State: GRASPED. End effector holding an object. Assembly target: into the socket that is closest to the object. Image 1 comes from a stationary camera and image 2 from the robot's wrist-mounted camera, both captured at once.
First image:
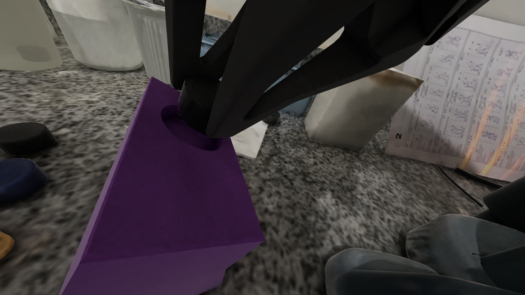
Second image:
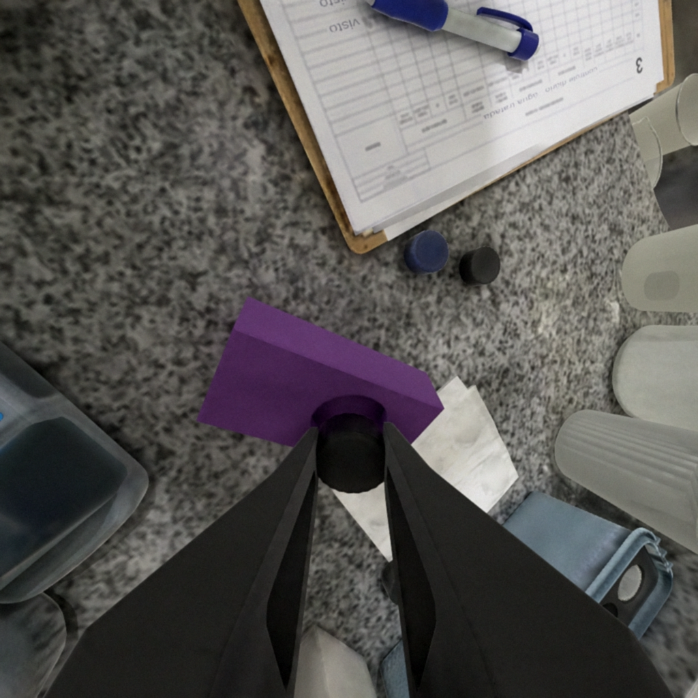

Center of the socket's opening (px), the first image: (195, 126)
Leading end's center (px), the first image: (207, 116)
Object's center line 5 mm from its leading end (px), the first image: (211, 108)
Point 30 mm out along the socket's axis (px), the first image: (231, 74)
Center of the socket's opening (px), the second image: (349, 423)
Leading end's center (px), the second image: (350, 441)
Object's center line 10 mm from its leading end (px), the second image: (350, 459)
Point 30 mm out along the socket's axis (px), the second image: (359, 494)
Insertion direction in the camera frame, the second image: [-0.10, -0.54, 0.83]
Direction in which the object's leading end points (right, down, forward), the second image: [0.00, -0.34, 0.94]
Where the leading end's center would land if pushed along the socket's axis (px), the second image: (348, 426)
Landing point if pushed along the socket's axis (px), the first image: (198, 127)
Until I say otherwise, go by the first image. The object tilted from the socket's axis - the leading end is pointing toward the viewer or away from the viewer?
Away
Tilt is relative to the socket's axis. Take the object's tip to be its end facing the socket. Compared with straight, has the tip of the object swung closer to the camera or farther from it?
farther
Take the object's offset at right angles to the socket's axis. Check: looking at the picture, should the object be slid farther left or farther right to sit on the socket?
Farther left
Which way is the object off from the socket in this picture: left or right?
right
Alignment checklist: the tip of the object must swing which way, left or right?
left
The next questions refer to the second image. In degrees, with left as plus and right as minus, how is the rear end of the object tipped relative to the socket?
+4°
